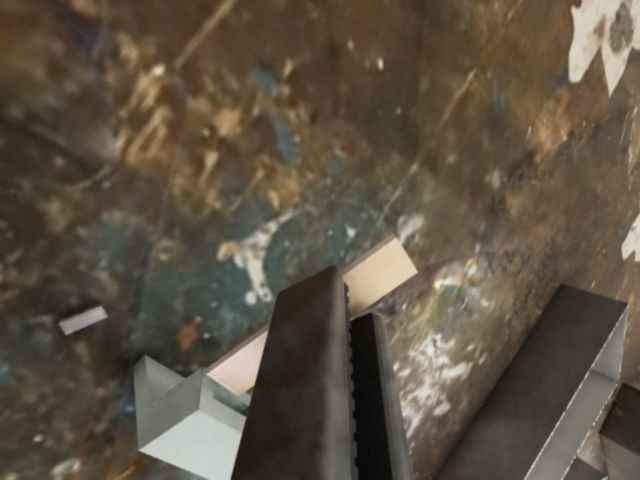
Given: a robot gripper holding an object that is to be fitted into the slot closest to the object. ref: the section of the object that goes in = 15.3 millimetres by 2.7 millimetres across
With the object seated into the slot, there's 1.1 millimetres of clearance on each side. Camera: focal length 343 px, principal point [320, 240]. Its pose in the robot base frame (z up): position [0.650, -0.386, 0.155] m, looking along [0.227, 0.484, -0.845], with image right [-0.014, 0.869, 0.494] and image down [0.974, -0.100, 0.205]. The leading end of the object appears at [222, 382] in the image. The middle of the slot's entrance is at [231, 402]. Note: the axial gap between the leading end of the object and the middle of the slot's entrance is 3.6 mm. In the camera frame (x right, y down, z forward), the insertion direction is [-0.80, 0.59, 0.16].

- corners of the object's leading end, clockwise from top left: [206, 368], [238, 389], [238, 396], [205, 375]
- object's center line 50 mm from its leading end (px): [343, 297]
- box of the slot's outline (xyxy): [212, 385, 249, 419]
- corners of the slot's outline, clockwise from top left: [213, 385], [249, 406], [249, 419], [212, 398]
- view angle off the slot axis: 55.7 degrees
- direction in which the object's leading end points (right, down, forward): [-0.80, 0.59, 0.14]
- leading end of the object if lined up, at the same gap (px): [239, 397]
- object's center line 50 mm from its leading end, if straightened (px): [343, 298]
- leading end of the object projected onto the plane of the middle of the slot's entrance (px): [214, 388]
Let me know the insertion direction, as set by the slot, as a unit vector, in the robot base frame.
[0.62, -0.67, -0.41]
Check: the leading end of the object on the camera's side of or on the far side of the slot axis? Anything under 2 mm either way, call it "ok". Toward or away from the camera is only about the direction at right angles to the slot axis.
camera's side
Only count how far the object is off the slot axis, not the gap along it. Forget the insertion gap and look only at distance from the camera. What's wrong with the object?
Too close to the camera.
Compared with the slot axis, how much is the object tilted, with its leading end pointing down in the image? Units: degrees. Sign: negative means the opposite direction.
0.3
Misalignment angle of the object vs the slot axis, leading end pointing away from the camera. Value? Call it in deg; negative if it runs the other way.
-1.3
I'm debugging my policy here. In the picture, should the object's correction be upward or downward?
Downward
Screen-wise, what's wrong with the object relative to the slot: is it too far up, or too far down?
It's too far up on the screen.
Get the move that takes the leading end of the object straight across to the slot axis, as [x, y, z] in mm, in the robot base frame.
[6.6, 5.2, 1.3]
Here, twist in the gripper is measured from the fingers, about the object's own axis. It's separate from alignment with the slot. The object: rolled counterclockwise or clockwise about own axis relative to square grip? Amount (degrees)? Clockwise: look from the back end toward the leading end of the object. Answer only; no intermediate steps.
clockwise, 0.1 degrees
